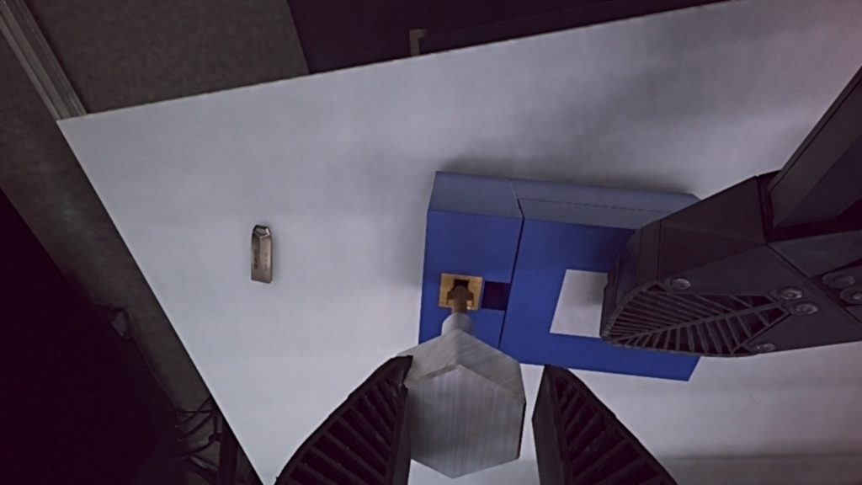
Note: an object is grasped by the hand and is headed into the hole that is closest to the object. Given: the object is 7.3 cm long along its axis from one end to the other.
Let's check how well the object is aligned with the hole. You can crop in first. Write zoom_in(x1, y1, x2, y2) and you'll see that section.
zoom_in(430, 240, 570, 380)
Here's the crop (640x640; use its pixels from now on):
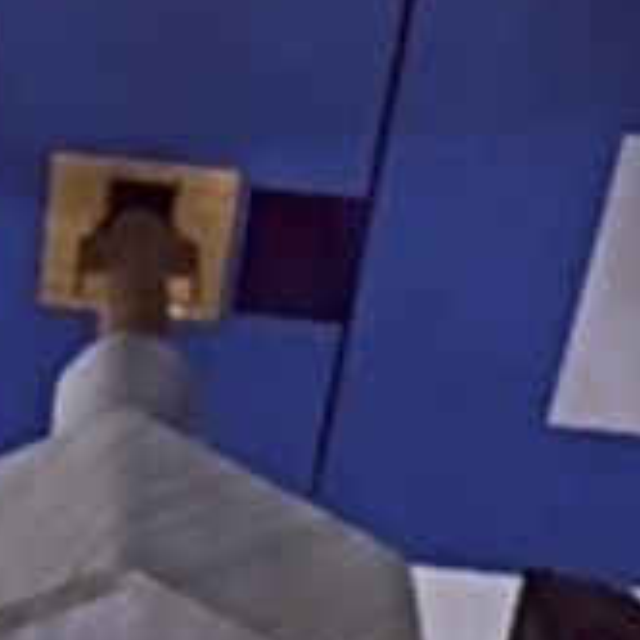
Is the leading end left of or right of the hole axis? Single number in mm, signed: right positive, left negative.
0
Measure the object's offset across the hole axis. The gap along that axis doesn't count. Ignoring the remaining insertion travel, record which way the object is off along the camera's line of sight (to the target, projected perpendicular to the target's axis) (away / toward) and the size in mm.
Toward, 4 mm
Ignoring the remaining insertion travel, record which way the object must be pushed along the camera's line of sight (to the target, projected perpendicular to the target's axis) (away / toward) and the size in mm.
Away, 4 mm
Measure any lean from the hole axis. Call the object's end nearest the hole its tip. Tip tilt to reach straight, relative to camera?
4.1° toward the camera.
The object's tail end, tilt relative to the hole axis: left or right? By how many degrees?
0.8° left
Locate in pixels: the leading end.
(139, 222)
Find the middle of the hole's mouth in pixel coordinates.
(136, 240)
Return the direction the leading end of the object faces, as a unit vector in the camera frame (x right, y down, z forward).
[0.09, -0.40, 0.91]
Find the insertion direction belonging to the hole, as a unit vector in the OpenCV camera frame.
[0.08, -0.46, 0.88]
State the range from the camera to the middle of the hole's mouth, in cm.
17.7 cm
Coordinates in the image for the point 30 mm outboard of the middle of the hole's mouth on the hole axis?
(132, 450)
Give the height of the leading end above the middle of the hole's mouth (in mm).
3
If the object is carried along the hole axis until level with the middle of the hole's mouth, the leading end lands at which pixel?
(140, 205)
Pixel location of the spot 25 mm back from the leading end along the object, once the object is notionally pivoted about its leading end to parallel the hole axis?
(136, 394)
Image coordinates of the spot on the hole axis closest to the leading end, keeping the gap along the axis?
(136, 256)
